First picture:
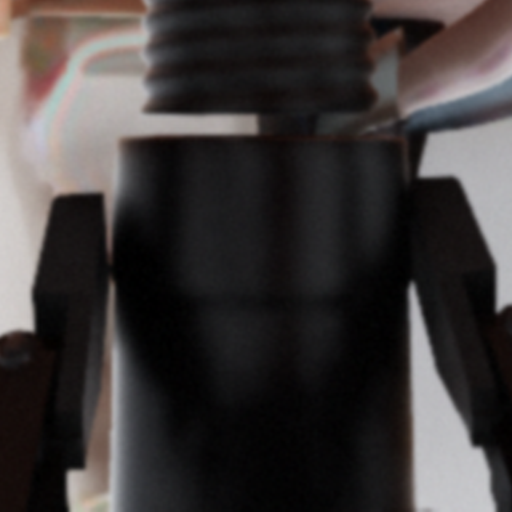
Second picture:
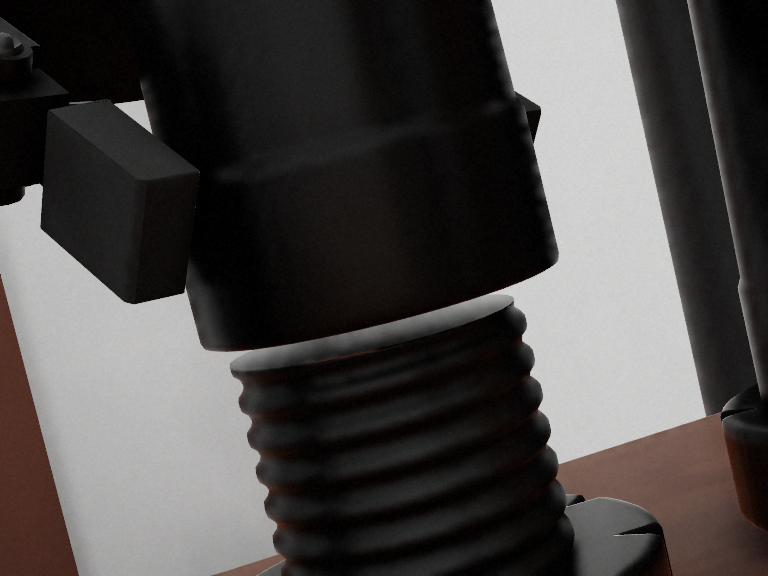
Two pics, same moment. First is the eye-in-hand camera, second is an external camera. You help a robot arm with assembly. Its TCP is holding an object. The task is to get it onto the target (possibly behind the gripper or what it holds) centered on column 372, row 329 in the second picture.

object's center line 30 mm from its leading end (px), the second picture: x=318, y=52
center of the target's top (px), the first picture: x=257, y=115
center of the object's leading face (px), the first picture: x=260, y=136
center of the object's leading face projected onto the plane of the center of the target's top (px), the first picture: x=260, y=115
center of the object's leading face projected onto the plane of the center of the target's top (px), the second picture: x=386, y=327
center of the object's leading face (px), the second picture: x=381, y=302
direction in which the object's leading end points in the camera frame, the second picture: [0.24, 0.97, 0.10]
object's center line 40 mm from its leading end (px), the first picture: x=262, y=451
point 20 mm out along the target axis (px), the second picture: x=333, y=165
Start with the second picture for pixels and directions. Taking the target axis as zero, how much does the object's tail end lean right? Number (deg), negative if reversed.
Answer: -0.8
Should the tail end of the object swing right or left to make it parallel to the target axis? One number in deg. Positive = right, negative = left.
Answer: 0.8
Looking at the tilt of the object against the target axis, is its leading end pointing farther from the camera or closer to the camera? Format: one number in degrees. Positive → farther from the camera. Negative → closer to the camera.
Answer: 0.4
